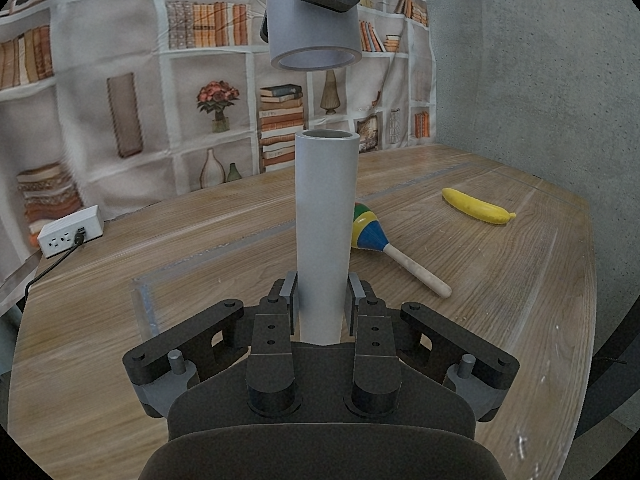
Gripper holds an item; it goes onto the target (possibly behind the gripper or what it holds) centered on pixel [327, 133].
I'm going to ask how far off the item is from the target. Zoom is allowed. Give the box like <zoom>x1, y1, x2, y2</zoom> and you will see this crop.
<zoom>230, 0, 430, 200</zoom>
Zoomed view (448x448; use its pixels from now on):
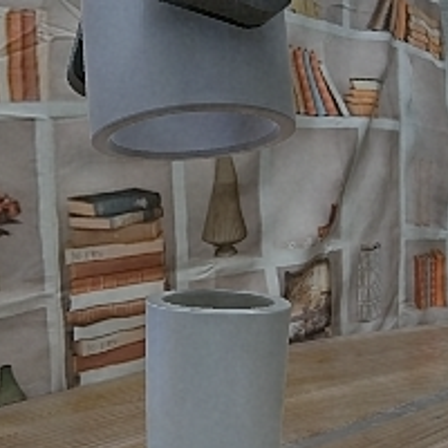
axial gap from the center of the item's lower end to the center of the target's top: 29.3 mm
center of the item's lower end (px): (193, 137)
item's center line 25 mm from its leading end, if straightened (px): (196, 2)
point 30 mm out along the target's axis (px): (221, 138)
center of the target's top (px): (218, 298)
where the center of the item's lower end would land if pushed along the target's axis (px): (191, 303)

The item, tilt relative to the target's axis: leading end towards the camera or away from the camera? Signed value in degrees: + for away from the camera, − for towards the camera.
-10.1

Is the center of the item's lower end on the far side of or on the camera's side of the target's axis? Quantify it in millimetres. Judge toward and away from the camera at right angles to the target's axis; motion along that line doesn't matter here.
Hard to tell from this view: probably between 11.0 mm to the camera's side and 1.0 mm to the far side. I'd look again from closer, or from another side.
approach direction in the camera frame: [-0.01, 0.85, 0.53]

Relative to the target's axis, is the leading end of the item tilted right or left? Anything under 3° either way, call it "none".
right

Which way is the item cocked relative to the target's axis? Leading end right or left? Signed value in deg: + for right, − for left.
5.4

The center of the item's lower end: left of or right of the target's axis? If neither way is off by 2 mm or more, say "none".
left
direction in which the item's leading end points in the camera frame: [0.08, 0.93, 0.37]
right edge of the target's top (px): (291, 301)
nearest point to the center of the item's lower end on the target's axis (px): (221, 141)
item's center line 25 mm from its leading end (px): (182, 11)
